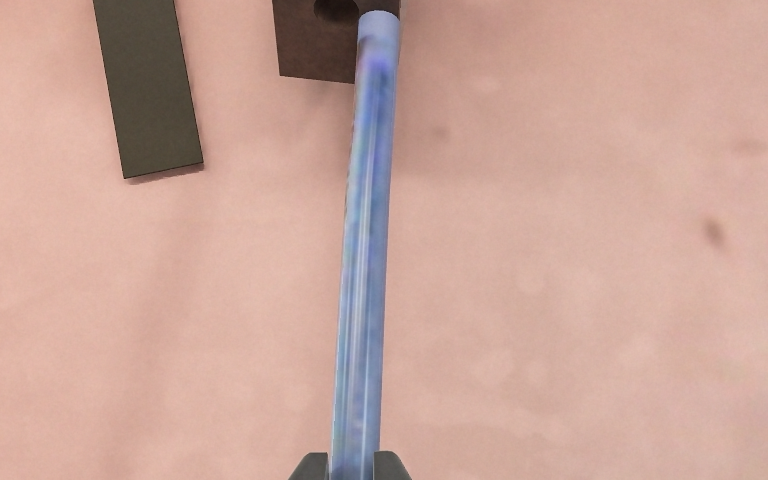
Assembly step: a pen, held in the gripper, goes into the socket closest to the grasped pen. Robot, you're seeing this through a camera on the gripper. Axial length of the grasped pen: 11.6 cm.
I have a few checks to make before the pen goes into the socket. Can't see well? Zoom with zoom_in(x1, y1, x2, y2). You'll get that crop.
zoom_in(290, 0, 510, 220)
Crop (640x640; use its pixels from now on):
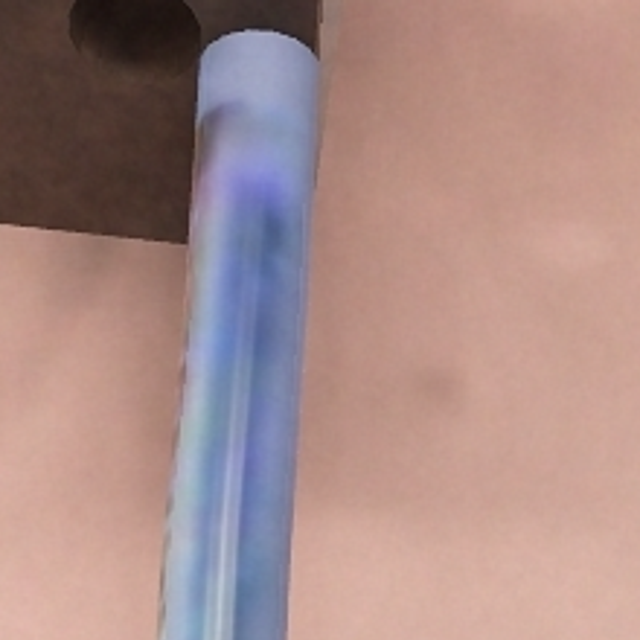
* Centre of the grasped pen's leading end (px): [259, 67]
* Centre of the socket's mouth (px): [134, 32]
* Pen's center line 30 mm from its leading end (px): [236, 498]
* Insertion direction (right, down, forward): [0.11, -0.83, 0.55]
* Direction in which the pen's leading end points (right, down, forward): [0.04, -0.94, 0.35]
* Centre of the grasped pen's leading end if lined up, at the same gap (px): [131, 45]
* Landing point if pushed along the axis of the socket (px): [261, 54]
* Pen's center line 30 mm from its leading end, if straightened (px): [196, 429]

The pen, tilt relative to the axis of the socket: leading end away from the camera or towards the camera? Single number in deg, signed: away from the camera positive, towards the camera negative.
-13

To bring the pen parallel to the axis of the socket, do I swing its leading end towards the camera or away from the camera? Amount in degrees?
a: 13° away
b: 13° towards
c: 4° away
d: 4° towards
a

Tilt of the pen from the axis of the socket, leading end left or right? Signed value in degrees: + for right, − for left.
-6

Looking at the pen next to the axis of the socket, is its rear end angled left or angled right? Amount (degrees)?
Right, 6°

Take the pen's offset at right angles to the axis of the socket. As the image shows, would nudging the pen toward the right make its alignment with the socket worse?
Yes

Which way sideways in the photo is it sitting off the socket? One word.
right
